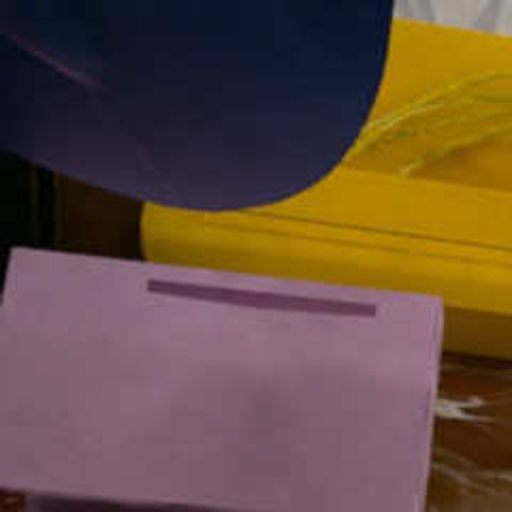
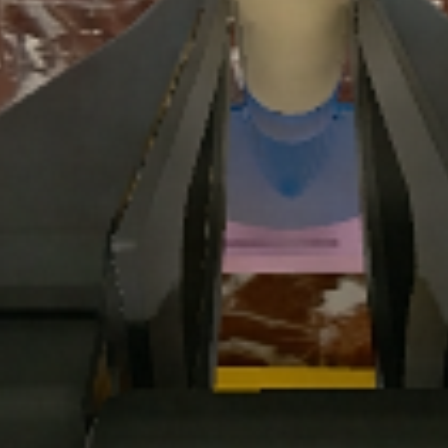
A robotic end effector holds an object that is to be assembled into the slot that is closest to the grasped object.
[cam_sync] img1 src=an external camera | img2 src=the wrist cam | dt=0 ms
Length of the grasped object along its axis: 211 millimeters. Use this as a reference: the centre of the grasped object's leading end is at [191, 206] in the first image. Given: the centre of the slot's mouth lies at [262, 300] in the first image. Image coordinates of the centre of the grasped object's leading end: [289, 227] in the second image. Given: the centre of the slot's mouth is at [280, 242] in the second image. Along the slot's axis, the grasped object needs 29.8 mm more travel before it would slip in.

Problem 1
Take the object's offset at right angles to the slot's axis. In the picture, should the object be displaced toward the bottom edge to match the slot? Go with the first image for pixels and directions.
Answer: Yes
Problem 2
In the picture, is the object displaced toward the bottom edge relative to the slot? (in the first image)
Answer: No
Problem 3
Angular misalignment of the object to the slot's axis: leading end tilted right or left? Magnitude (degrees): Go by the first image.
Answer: Right, 1°
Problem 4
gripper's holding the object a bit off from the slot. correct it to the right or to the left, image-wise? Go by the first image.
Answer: to the right
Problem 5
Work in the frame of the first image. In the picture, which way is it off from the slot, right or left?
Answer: left
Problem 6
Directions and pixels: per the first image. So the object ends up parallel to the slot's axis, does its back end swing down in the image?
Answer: Yes
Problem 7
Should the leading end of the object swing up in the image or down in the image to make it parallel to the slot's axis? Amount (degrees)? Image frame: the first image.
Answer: Up, 2°
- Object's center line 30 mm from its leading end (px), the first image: [91, 77]
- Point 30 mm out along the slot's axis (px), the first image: [210, 239]
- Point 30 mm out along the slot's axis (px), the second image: [278, 211]
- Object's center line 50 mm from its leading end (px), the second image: [290, 172]
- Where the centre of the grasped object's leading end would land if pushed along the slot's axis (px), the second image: [290, 256]
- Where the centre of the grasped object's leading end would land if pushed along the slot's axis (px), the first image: [247, 274]
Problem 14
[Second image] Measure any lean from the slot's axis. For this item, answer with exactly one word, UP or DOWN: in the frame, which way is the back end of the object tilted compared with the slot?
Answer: DOWN
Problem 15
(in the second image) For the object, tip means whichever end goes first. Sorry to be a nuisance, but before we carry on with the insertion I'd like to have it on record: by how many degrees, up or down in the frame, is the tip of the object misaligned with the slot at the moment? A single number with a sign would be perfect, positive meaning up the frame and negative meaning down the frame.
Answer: +2°
